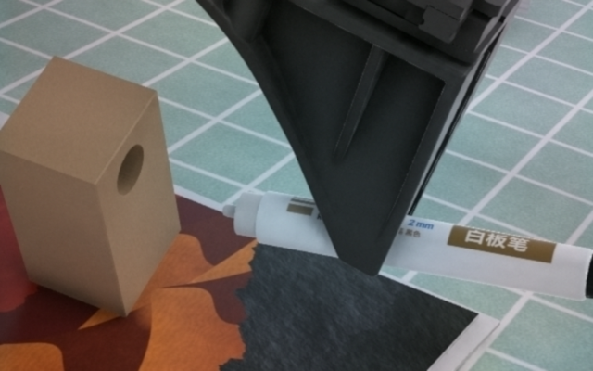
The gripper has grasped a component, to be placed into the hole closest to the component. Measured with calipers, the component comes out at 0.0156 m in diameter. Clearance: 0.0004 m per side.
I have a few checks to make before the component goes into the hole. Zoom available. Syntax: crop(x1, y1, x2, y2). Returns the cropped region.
crop(90, 31, 430, 371)
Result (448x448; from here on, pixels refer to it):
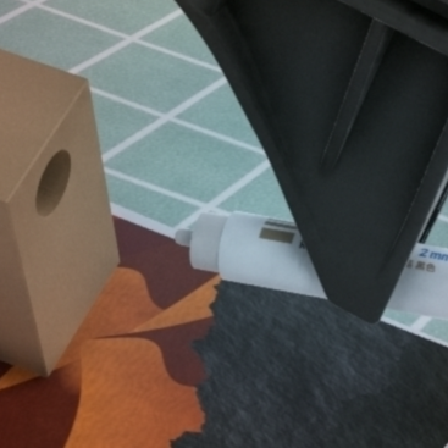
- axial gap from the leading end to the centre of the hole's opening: 32.5 mm
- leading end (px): [174, 235]
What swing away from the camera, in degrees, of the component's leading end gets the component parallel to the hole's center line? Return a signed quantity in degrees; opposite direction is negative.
0
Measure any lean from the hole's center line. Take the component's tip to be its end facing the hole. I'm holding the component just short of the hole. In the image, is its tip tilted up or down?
Down
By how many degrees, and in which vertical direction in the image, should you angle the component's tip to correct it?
9° up
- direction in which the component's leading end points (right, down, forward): [-0.95, -0.17, 0.28]
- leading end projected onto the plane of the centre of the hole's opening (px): [48, 189]
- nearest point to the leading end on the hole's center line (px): [179, 228]
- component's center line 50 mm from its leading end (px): [387, 273]
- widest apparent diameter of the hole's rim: 72 px
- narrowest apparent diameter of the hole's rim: 27 px
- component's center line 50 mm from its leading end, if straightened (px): [377, 308]
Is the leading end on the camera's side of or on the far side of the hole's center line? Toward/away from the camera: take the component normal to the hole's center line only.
camera's side
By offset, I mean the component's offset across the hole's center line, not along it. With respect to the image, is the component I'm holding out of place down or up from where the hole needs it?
down
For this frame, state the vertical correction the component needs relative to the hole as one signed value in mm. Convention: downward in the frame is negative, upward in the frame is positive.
+1.7 mm
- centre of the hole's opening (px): [53, 183]
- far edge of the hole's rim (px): [66, 188]
